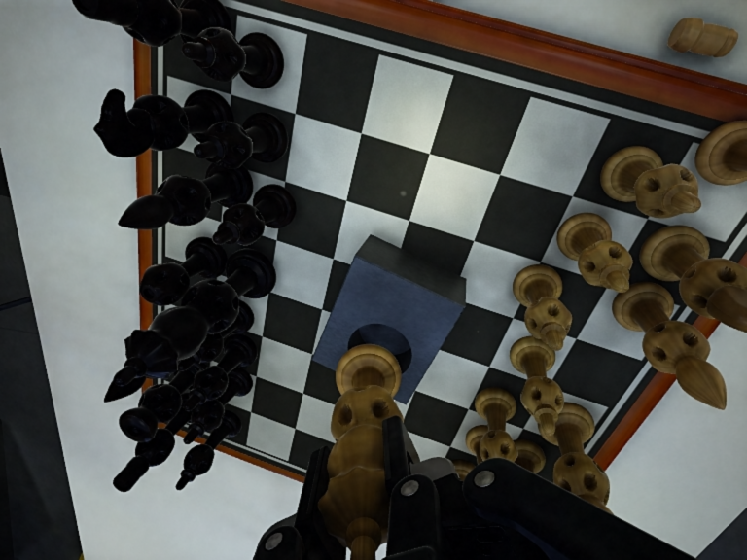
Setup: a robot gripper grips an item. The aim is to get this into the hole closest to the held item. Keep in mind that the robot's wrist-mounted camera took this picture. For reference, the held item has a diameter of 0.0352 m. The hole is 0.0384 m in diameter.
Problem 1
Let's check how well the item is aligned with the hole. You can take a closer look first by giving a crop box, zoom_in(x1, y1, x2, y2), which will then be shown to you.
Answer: zoom_in(170, 190, 540, 560)
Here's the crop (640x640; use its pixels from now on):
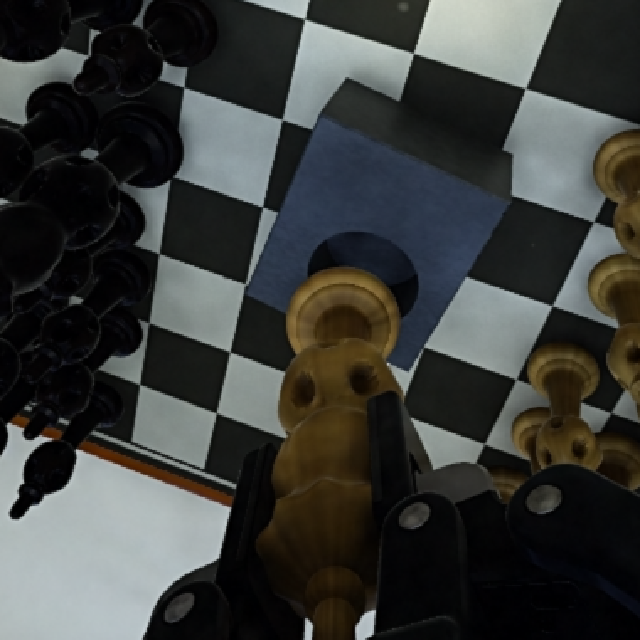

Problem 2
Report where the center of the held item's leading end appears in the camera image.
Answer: (343, 318)

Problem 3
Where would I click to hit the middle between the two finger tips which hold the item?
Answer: (338, 456)

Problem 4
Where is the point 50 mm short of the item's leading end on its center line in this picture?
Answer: (341, 403)

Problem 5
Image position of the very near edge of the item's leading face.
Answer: (359, 267)

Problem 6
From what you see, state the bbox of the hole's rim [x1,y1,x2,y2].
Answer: [307, 231, 418, 327]

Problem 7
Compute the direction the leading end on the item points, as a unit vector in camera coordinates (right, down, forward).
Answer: [0.00, -0.19, 0.98]

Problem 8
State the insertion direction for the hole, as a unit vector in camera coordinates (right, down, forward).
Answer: [0.22, -0.40, 0.89]

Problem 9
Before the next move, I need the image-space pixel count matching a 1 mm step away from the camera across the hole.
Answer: 2.4

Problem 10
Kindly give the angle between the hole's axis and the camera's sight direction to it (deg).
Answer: 36 degrees

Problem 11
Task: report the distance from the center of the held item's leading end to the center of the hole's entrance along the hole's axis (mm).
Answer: 20 mm

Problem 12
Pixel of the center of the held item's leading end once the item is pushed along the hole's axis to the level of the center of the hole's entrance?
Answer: (356, 282)

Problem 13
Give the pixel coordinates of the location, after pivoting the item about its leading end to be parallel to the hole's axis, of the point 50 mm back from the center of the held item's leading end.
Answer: (297, 438)

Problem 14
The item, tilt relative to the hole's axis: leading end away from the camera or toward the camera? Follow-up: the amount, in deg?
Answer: Away, 16 degrees

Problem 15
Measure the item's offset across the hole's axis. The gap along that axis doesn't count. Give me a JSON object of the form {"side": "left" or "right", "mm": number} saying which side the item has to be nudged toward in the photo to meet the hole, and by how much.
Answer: {"side": "right", "mm": 1}

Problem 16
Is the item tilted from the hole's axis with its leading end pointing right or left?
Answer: Left

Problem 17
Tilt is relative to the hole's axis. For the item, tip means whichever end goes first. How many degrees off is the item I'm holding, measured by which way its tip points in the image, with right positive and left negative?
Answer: -8°

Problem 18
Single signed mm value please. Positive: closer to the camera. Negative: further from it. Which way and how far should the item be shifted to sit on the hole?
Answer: 1

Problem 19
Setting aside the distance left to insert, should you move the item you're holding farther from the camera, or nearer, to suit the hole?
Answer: Nearer
